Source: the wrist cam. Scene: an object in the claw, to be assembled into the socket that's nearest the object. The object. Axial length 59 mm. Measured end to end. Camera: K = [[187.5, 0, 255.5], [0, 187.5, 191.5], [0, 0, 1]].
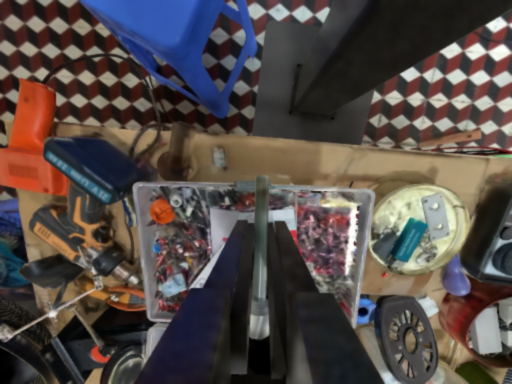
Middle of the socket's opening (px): (261, 356)
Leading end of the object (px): (256, 331)
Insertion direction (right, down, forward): [-0.05, 0.98, 0.20]
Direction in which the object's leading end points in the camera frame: [-0.05, 1.00, 0.05]
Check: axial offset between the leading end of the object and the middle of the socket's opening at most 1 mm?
No
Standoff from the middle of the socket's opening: 17.2 mm
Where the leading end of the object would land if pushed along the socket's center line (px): (254, 367)
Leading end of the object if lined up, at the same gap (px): (264, 321)
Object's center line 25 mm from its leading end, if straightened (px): (260, 272)
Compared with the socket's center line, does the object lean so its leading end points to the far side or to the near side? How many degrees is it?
8.2° to the near side
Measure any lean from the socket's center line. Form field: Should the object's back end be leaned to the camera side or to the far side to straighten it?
The back end should be leaned 8.2° to the camera side.
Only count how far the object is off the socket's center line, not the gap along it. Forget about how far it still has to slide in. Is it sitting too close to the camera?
Yes
